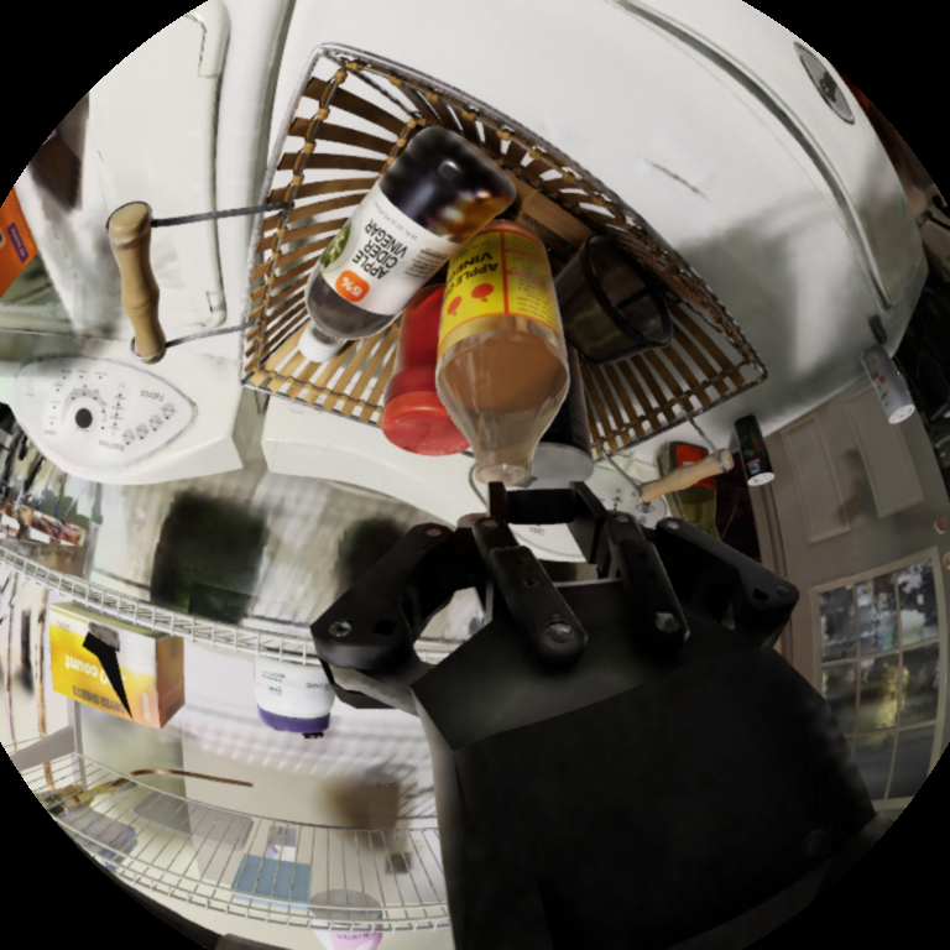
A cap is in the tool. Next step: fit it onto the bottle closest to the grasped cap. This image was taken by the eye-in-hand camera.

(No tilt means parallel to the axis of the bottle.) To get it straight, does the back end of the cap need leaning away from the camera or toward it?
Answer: Toward the camera

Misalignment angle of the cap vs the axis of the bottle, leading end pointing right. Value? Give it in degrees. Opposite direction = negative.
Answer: -1

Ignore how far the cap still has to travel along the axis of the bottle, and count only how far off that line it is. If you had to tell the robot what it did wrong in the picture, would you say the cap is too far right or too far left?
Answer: I'd say it's too far right.

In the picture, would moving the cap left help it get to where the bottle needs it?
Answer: Yes

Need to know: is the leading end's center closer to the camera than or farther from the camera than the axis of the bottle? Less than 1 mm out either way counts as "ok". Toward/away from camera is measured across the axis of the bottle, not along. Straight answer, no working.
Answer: closer

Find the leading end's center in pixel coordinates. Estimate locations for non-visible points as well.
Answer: (539, 490)

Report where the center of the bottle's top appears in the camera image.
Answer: (503, 476)

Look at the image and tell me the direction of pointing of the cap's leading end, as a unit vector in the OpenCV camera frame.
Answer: [-0.02, -1.00, 0.07]

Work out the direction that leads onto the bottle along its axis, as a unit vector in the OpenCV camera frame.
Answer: [0.04, -0.91, 0.40]

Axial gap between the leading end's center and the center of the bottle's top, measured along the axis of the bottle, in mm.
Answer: 8.3 mm

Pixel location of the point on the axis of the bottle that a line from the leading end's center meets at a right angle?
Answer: (503, 493)

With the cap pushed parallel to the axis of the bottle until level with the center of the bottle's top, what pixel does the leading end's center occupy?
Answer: (539, 472)

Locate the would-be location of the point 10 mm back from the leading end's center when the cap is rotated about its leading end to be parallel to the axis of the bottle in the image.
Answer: (540, 512)
